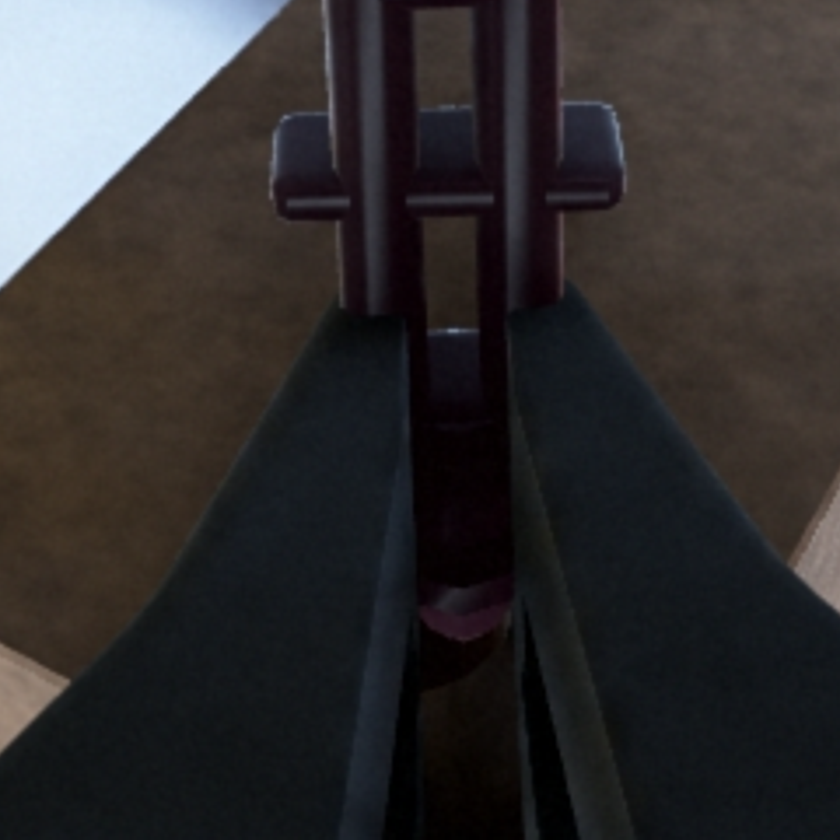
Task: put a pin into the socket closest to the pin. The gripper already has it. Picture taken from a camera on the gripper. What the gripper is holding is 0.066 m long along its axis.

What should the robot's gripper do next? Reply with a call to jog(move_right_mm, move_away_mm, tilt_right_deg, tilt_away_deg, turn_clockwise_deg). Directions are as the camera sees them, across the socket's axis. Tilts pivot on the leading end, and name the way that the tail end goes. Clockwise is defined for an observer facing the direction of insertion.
jog(-3.3, 4.1, 2, -10, 0)
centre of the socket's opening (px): (397, 586)
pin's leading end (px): (463, 622)
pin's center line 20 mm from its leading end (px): (451, 289)
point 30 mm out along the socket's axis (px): (390, 154)
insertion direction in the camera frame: [-0.01, 0.82, 0.57]
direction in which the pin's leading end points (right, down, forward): [0.02, 0.91, 0.42]
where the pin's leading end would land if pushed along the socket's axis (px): (462, 653)
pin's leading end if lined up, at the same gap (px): (396, 554)
